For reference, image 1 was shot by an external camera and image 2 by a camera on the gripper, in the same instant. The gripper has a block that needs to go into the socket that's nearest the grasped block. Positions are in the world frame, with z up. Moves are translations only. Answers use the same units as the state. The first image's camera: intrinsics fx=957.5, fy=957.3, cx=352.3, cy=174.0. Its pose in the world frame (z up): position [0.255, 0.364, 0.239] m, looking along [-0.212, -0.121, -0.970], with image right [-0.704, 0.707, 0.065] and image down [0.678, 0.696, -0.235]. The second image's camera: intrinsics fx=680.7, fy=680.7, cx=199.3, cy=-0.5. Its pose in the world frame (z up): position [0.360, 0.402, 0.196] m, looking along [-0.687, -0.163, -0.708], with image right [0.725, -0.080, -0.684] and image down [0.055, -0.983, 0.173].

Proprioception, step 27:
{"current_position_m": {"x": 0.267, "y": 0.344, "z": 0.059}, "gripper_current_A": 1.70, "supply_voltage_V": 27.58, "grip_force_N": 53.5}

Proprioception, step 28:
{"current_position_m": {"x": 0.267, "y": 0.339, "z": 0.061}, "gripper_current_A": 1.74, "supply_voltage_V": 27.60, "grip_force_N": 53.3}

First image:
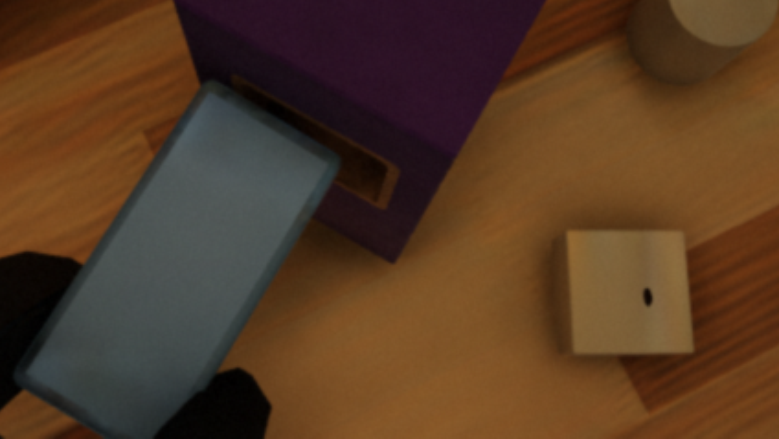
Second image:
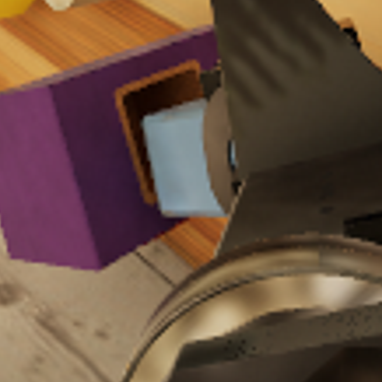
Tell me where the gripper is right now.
{"x": 0.267, "y": 0.339, "z": 0.061}
